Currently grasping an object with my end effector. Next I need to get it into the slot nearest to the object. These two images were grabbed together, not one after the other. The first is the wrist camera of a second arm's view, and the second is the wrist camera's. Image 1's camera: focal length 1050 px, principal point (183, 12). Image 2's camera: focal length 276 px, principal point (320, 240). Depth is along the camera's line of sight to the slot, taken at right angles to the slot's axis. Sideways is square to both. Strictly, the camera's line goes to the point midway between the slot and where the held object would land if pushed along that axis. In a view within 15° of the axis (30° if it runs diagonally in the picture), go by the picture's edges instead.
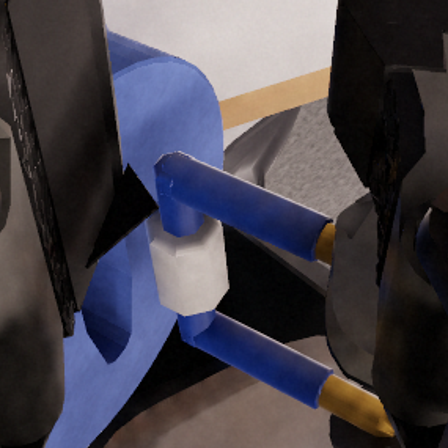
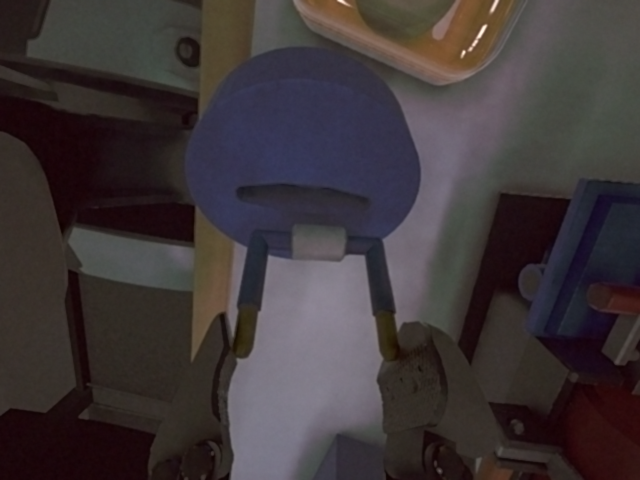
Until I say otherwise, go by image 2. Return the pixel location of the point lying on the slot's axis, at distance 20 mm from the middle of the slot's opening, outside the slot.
(302, 228)
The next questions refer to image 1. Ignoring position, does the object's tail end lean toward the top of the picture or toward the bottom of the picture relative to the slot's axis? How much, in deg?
0°
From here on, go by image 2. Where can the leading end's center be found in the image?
(318, 229)
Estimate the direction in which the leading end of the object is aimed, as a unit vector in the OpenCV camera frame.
[-0.01, -0.79, 0.61]
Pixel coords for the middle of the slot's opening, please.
(304, 199)
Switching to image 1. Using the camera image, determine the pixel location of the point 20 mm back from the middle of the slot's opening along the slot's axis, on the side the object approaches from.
(167, 310)
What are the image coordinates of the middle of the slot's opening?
(103, 276)
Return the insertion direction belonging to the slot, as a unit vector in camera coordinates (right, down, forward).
[-0.83, -0.30, 0.47]
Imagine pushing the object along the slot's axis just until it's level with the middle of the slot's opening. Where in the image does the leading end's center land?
(125, 225)
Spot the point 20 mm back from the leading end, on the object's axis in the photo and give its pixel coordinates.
(224, 273)
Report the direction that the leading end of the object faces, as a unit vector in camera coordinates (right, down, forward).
[-0.83, -0.29, 0.47]
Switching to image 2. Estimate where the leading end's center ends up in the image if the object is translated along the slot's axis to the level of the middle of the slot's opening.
(318, 215)
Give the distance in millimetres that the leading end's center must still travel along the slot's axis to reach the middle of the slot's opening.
10.5 mm
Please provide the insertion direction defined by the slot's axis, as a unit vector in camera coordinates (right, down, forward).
[0.00, -0.79, 0.61]
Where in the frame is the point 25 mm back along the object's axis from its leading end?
(318, 268)
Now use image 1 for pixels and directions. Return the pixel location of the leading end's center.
(158, 241)
